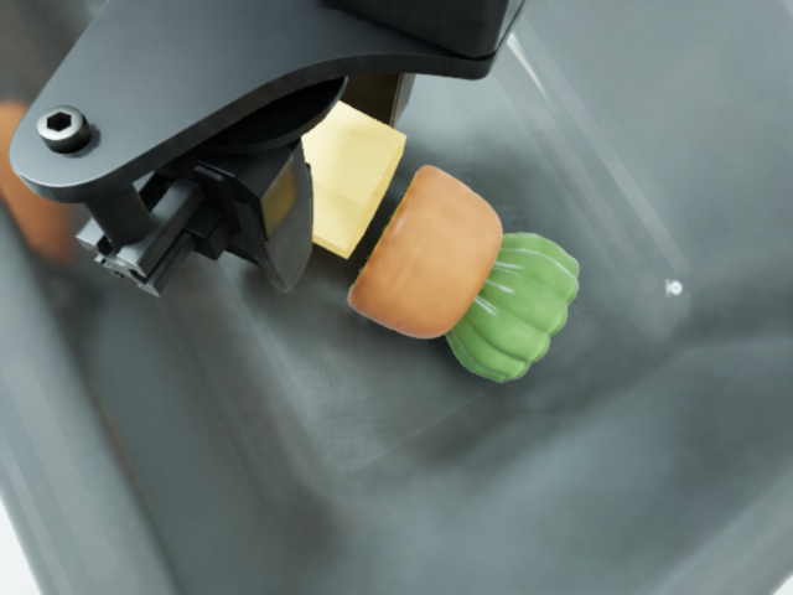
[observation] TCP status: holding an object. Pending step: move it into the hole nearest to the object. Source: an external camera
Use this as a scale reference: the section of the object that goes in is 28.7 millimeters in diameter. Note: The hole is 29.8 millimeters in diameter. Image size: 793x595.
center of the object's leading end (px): (376, 199)
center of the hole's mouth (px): (382, 232)
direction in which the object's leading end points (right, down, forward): [0.89, 0.45, 0.02]
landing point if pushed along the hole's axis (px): (395, 210)
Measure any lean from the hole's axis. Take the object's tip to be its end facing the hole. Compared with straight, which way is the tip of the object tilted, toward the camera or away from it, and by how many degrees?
Toward the camera, 4.0°
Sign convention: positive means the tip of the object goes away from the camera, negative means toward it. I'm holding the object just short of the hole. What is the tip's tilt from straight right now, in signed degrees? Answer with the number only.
-4.0
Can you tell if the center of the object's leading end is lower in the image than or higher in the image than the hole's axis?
higher
